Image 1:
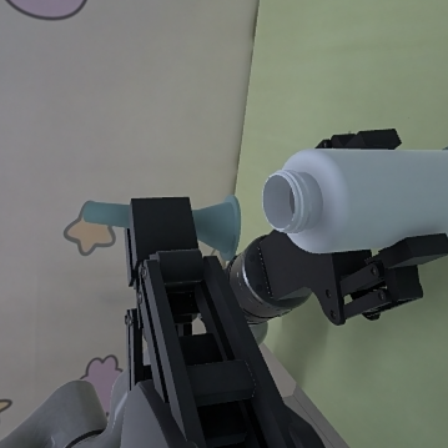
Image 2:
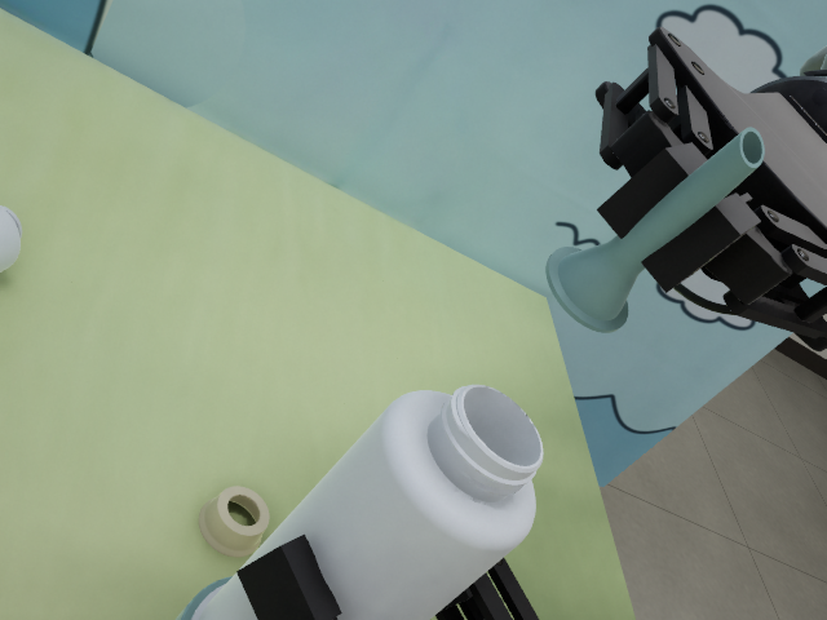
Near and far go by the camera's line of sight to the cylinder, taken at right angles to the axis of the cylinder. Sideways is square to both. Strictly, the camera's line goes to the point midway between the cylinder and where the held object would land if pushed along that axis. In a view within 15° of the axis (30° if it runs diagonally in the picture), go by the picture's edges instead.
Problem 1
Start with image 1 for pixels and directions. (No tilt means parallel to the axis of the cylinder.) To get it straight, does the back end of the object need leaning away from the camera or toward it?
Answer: Toward the camera
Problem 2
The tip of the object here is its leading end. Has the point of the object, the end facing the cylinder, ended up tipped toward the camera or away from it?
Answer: Toward the camera
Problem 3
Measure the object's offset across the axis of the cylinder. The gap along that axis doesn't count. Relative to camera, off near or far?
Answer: Near
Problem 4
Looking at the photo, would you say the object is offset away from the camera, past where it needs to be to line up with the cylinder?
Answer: No
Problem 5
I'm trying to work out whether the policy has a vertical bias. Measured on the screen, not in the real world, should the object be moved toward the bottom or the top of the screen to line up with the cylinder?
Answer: Top
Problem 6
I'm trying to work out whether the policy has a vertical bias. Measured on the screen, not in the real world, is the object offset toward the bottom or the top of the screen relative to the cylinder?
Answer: Bottom
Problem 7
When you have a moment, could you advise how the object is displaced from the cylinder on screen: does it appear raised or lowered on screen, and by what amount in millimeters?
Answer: Lowered, 8.7 mm
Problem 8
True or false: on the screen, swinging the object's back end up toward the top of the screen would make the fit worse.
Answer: True
